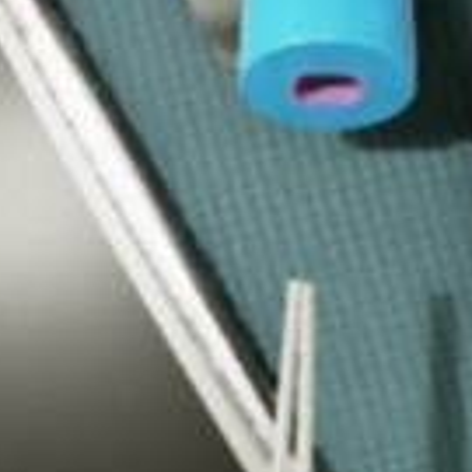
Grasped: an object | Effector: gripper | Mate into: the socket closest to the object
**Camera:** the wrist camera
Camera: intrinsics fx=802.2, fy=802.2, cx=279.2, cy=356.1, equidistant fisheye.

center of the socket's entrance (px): [327, 89]
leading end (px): [301, 282]
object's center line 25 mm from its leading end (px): [292, 460]
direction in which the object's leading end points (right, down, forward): [0.05, -1.00, 0.08]
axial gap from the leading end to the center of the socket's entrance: 0.0338 m
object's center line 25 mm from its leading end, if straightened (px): [297, 460]
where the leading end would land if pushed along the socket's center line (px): [305, 77]
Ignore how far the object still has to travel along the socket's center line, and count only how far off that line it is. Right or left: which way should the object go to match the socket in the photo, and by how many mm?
Right, 3.5 mm
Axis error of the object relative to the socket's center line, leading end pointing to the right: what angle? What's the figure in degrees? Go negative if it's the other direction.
2
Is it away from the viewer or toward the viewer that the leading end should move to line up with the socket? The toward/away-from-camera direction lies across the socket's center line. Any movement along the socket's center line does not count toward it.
away
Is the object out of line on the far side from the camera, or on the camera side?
On the camera side, 3.5 mm.
